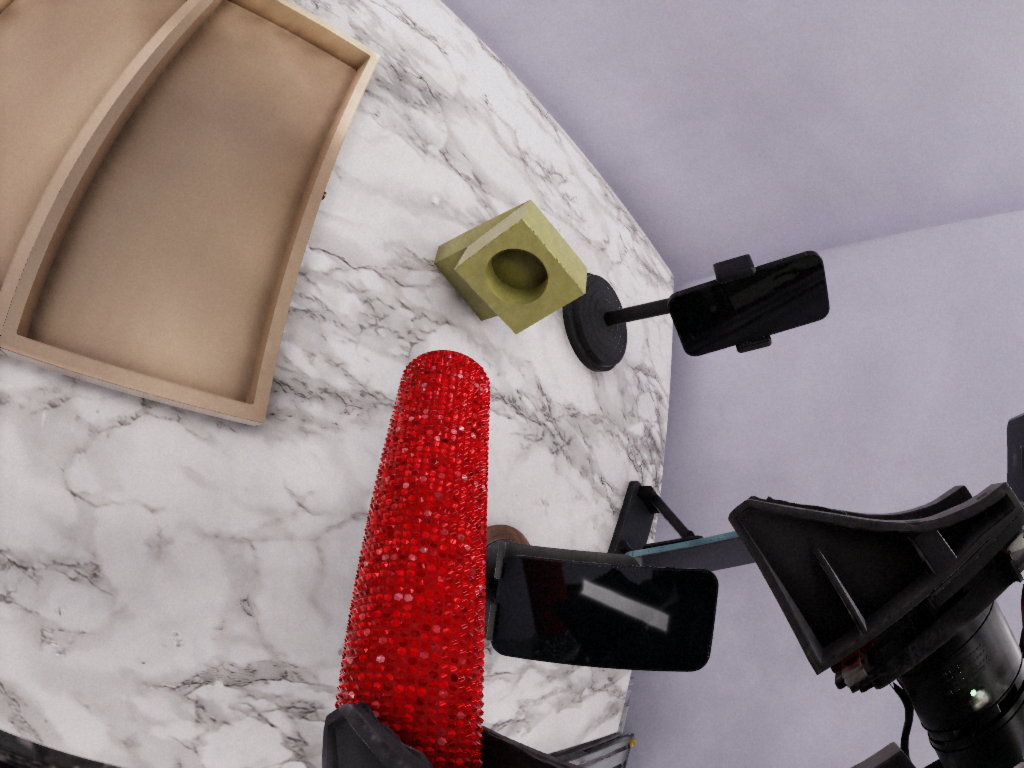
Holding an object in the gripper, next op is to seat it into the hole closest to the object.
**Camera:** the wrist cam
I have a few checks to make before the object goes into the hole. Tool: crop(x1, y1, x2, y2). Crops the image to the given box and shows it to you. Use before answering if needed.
crop(100, 120, 700, 720)
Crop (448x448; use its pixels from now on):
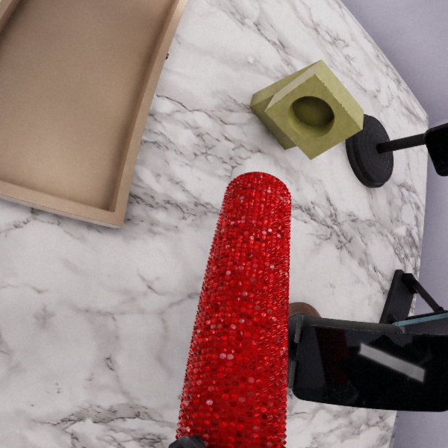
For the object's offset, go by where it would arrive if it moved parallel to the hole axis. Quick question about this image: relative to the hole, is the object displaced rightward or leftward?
It's displaced leftward.
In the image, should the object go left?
No
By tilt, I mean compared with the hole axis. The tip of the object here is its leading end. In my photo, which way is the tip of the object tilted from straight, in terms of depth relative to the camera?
Away from the camera
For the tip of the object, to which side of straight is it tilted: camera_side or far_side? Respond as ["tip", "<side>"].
["tip", "far_side"]
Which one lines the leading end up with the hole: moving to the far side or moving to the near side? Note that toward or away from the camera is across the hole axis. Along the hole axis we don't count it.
far side
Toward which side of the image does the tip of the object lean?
Left
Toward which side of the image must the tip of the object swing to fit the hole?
Right
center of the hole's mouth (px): [310, 117]
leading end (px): [258, 195]
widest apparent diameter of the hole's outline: 47 px
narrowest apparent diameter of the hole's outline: 41 px
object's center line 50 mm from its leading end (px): [249, 263]
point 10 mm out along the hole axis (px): [308, 123]
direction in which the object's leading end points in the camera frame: [-0.01, -0.66, 0.75]
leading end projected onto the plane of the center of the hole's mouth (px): [295, 109]
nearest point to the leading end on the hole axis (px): [280, 207]
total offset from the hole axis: 15 mm
